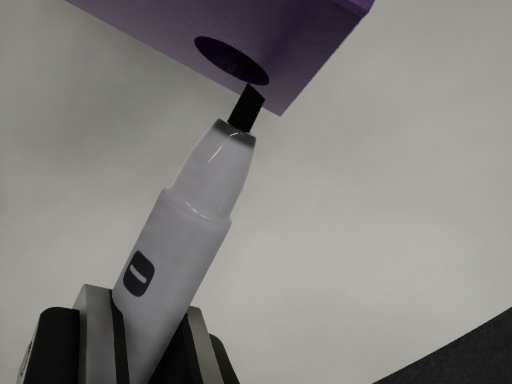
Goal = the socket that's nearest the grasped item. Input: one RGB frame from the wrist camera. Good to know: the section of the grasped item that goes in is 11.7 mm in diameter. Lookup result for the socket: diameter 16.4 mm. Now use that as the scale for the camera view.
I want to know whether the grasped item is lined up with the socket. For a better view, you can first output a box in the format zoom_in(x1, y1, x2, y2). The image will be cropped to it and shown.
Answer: zoom_in(140, 0, 410, 270)
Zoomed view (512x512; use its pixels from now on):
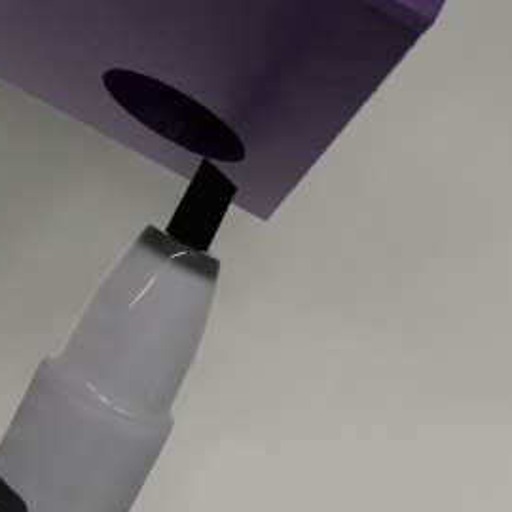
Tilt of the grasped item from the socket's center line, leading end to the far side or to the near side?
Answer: near side
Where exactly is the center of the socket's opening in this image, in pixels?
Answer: [174, 118]
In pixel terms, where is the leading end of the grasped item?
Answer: [223, 166]
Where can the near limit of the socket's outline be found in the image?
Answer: [183, 93]
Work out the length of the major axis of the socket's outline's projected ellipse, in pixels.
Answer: 163
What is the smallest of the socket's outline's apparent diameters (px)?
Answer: 48
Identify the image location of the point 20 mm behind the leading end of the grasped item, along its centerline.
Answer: [137, 335]
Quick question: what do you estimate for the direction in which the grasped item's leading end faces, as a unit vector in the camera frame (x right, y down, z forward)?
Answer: [0.46, -0.86, -0.21]
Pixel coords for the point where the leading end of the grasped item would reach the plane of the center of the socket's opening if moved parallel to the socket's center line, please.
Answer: [233, 149]
